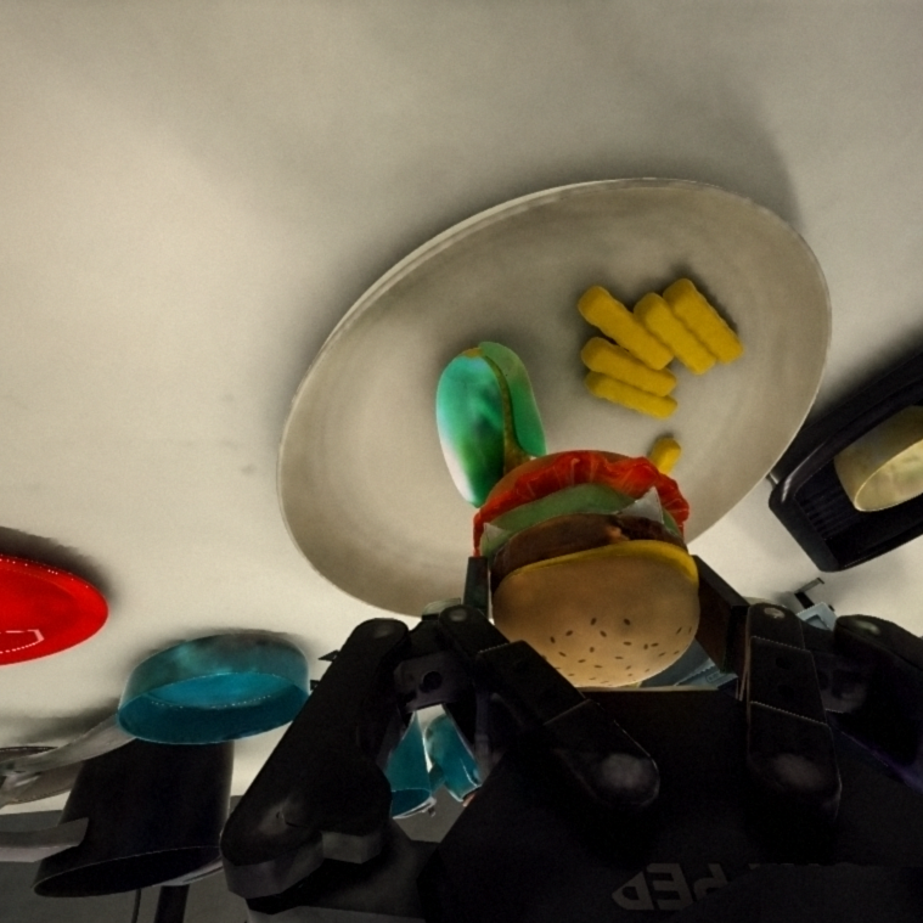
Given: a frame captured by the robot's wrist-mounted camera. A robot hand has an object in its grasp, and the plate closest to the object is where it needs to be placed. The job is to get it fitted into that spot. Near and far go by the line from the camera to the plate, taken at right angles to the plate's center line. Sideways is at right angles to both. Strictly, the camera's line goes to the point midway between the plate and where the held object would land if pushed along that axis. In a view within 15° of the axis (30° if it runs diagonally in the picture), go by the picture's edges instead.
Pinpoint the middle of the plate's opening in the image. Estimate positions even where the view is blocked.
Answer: [568, 484]
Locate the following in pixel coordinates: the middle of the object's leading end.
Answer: [570, 506]
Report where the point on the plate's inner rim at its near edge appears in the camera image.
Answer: [447, 242]
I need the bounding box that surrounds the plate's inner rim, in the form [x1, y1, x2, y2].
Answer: [281, 187, 827, 619]
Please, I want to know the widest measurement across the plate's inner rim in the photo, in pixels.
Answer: 582 px
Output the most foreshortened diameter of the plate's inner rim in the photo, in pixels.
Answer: 374 px
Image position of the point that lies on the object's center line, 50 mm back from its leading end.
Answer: [591, 632]
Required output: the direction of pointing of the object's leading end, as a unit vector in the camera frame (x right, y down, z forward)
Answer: [-0.01, -0.75, 0.66]
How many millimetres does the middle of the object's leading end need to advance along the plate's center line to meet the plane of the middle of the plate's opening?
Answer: 27.1 mm
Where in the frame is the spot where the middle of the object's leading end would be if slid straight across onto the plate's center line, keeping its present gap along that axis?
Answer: [592, 529]
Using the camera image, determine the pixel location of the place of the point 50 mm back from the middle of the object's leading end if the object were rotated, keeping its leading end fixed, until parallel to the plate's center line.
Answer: [630, 624]
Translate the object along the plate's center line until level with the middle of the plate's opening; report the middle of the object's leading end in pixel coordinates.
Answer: [547, 459]
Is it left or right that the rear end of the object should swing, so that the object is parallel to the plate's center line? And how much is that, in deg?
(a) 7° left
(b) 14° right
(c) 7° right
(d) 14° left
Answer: b
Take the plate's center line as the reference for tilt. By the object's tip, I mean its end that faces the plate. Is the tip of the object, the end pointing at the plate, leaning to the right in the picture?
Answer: Yes
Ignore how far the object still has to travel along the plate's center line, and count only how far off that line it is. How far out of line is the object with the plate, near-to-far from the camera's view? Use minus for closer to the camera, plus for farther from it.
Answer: -22.8 mm
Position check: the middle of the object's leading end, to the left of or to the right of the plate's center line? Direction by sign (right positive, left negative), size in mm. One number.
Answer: -3.3
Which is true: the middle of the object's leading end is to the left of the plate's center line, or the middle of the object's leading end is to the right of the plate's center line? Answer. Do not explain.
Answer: left
